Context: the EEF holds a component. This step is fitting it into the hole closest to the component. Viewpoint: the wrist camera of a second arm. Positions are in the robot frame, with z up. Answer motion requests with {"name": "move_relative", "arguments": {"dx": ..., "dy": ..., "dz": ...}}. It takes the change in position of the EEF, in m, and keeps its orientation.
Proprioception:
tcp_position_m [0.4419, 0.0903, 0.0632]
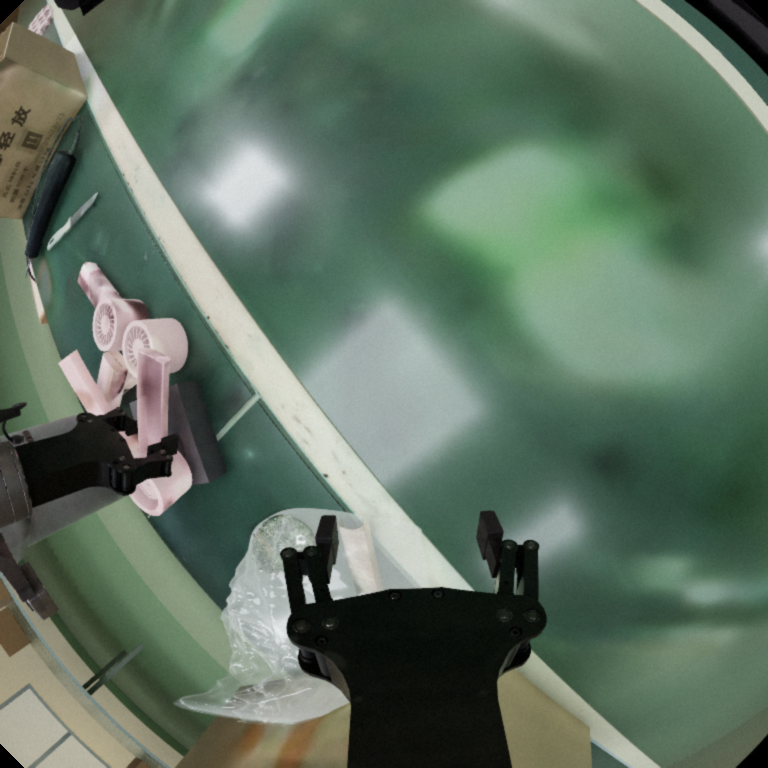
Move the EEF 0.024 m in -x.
{"name": "move_relative", "arguments": {"dx": -0.0240, "dy": 0.0000, "dz": 0.0000}}
